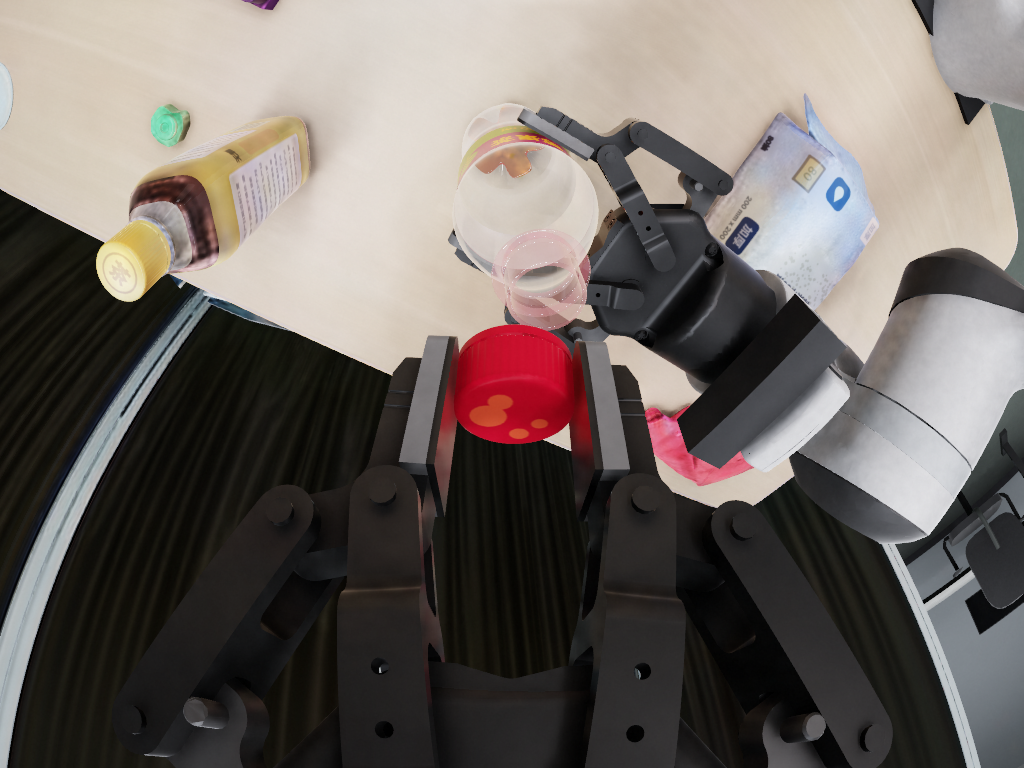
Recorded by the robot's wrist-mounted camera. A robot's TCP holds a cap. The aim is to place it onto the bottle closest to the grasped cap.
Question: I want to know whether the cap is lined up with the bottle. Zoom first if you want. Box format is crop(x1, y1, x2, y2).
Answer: crop(340, 200, 610, 470)
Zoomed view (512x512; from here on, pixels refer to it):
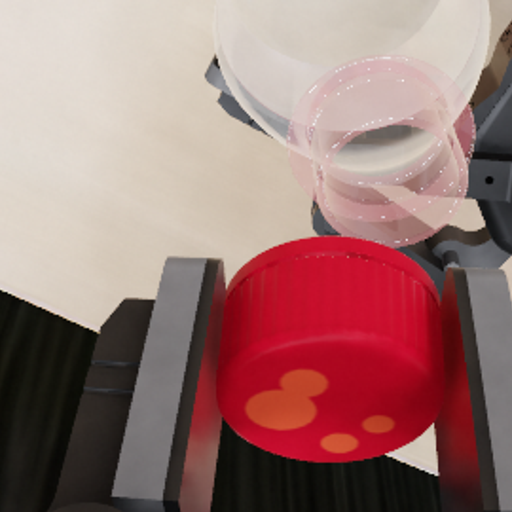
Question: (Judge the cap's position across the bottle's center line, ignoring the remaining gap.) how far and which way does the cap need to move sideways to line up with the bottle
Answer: 13 mm right
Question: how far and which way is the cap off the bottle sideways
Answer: 13 mm left
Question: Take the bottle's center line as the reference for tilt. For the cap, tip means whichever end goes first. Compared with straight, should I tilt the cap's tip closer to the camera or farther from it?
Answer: Farther from the camera.
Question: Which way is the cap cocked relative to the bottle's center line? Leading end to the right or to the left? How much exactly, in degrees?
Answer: Right, 7.0°
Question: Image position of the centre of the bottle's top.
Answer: [393, 186]
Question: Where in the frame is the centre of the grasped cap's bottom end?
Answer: [331, 312]
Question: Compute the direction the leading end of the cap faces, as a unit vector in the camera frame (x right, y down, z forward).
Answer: [0.01, -0.79, 0.62]
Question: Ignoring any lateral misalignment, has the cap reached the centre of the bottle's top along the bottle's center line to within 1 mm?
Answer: No
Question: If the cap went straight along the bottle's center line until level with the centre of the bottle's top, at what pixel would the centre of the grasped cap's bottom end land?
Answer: [316, 204]
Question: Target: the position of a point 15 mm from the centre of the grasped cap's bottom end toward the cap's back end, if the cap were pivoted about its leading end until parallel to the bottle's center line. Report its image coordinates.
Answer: [342, 389]
